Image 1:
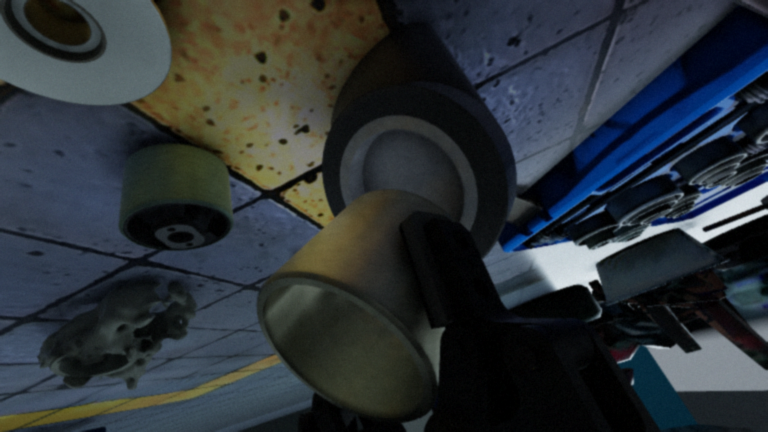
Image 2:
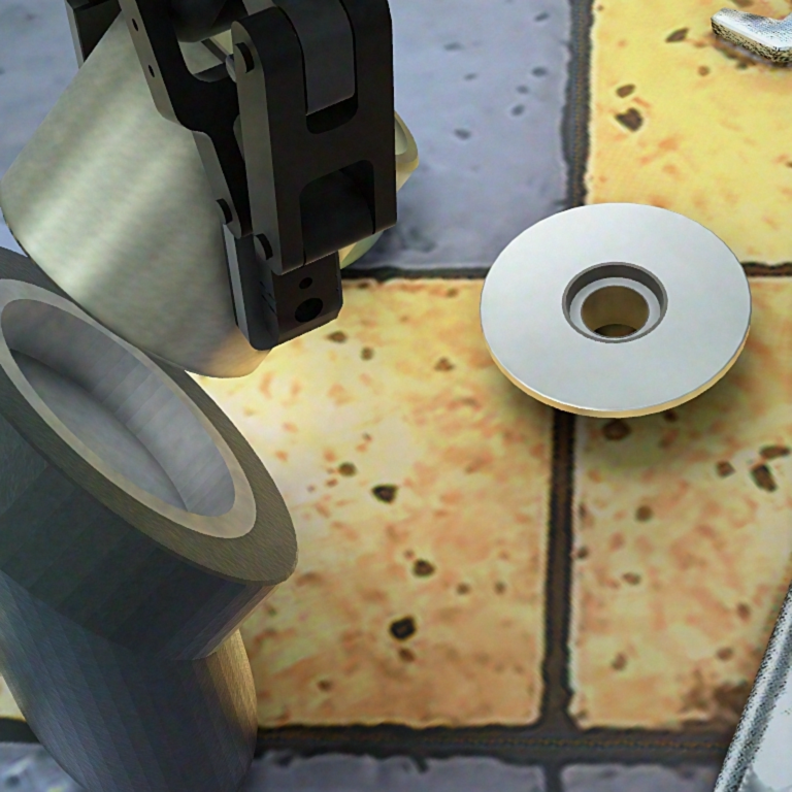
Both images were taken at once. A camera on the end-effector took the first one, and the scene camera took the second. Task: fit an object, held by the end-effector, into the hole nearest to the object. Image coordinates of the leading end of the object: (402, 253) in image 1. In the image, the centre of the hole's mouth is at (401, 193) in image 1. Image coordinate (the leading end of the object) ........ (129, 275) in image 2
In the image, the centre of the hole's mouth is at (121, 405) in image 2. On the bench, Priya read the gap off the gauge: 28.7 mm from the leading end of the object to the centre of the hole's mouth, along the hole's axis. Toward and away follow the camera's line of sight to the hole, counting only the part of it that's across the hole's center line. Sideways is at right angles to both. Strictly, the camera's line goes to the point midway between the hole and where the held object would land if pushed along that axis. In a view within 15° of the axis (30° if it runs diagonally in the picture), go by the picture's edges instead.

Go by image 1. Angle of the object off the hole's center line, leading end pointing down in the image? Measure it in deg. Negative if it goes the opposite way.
-7
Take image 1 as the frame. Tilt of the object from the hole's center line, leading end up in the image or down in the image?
up
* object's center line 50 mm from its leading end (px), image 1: (351, 332)
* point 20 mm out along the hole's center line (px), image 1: (383, 207)
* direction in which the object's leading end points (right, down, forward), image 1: [0.41, -0.48, 0.78]
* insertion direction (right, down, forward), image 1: [0.48, -0.39, 0.78]
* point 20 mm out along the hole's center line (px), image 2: (177, 345)
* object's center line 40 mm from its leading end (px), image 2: (235, 135)
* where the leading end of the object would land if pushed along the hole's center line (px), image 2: (46, 366)
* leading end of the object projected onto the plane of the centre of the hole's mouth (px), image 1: (424, 228)
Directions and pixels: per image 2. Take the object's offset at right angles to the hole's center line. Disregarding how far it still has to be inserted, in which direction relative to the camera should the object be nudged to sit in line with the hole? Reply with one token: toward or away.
away
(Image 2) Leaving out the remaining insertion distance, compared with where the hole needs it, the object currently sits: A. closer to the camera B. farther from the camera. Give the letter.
A
